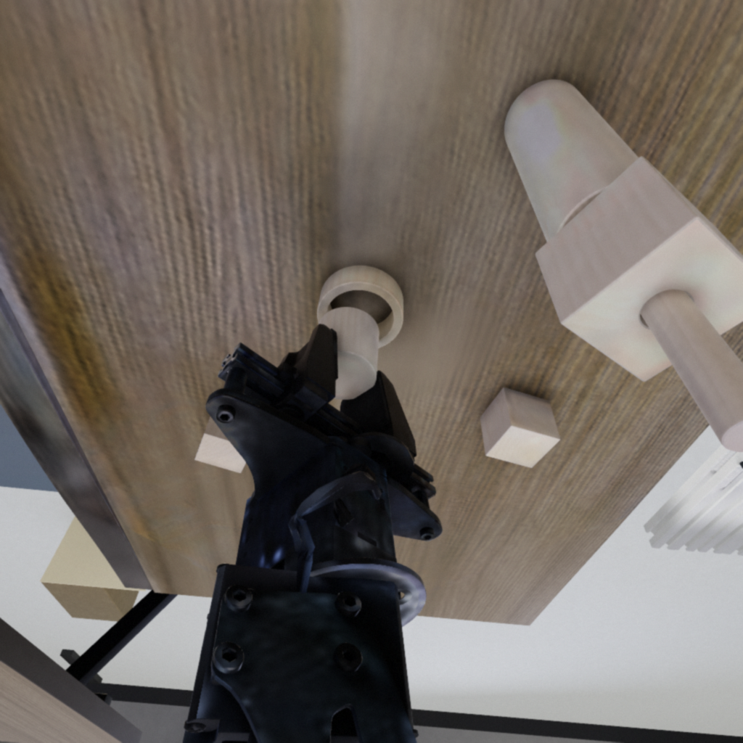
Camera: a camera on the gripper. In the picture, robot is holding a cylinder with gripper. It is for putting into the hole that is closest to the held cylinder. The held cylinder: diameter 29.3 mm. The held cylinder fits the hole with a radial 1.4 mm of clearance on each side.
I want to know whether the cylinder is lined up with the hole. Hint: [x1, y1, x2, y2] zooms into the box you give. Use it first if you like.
[290, 240, 460, 410]
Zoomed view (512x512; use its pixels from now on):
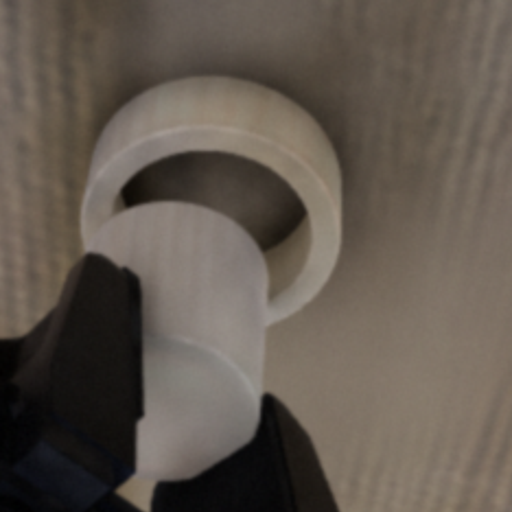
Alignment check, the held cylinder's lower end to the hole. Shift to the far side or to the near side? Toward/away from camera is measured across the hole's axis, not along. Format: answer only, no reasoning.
near side
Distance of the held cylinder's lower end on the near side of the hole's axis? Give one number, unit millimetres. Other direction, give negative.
-2
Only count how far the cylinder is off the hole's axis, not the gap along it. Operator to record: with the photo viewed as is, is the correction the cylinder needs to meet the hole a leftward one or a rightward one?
Rightward
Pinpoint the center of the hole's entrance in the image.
(210, 237)
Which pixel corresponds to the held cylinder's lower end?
(175, 276)
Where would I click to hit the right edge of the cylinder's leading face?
(267, 288)
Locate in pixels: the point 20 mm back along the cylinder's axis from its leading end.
(163, 361)
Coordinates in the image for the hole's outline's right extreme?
(311, 250)
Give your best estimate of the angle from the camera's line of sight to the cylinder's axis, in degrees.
39
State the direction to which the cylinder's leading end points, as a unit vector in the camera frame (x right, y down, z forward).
[0.05, -0.68, 0.73]
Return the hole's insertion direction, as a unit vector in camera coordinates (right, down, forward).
[0.05, -0.69, 0.72]
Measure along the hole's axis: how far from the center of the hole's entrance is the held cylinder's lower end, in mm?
8 mm
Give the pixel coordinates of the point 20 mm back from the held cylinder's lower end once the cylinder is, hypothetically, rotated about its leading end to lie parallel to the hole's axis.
(163, 362)
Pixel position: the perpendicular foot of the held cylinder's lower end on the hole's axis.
(206, 270)
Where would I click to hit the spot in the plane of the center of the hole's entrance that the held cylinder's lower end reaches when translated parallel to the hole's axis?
(179, 243)
